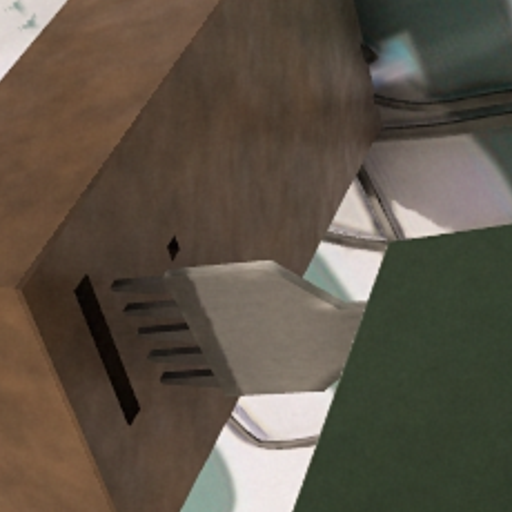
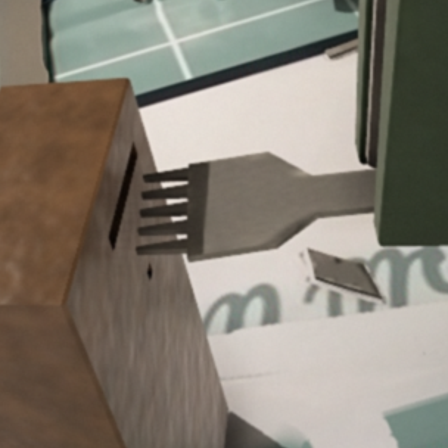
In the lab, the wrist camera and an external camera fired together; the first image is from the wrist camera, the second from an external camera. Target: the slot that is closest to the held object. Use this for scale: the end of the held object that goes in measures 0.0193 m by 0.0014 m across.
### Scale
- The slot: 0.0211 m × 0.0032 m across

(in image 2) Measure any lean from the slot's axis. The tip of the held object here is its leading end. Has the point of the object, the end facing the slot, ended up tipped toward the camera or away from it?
Toward the camera

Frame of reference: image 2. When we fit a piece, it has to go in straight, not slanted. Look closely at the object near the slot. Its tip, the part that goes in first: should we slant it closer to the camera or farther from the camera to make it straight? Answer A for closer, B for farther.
B

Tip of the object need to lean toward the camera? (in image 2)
No

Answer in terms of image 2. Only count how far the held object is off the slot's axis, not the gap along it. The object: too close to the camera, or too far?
Too far

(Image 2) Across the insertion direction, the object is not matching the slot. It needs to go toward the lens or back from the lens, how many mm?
Toward the lens, 2.5 mm.

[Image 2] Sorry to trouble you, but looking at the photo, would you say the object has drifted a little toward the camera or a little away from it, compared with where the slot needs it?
away

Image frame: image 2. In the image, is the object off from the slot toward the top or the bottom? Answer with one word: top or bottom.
bottom

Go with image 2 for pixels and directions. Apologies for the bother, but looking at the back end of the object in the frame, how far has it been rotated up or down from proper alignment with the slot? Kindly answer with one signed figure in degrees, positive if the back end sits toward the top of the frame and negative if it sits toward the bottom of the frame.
+5°

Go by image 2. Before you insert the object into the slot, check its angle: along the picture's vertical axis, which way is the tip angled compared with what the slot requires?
Down
